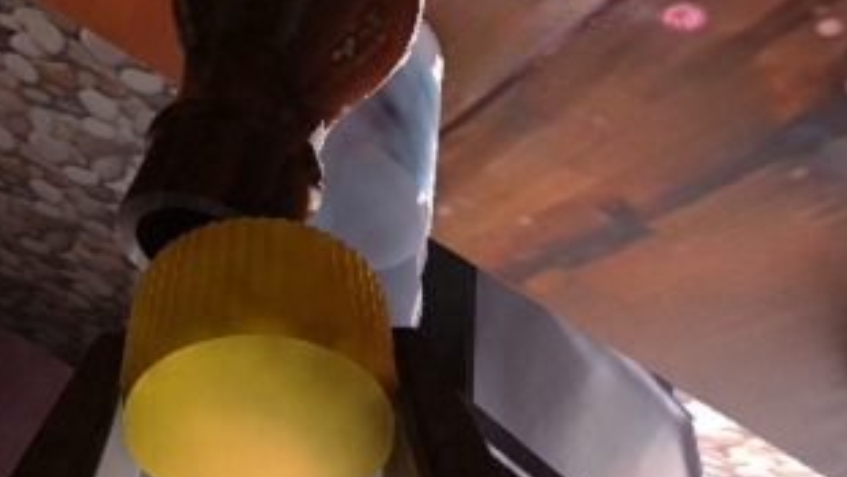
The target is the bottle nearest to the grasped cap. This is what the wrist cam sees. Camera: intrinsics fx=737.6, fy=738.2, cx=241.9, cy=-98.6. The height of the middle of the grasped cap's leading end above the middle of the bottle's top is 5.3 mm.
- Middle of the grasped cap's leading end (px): [259, 313]
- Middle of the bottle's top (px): [202, 253]
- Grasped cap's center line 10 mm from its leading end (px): [258, 393]
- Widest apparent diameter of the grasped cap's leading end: 253 px
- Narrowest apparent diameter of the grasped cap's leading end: 182 px
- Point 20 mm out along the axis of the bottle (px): [144, 420]
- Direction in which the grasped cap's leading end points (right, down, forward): [0.03, -0.38, 0.93]
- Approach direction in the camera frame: [0.28, -0.54, 0.80]
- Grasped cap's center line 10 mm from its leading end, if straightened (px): [236, 400]
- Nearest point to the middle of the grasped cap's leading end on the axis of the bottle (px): [188, 292]
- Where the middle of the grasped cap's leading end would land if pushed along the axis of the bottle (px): [270, 272]
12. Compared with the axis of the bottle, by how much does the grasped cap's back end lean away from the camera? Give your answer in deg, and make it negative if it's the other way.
-14
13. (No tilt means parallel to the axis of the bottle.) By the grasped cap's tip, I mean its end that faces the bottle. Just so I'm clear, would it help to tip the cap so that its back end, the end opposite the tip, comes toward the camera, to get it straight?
No
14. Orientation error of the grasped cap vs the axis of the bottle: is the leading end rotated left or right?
Left
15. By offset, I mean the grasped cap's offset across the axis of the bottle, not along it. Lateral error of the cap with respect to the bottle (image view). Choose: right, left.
Right
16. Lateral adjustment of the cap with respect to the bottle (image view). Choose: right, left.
Left
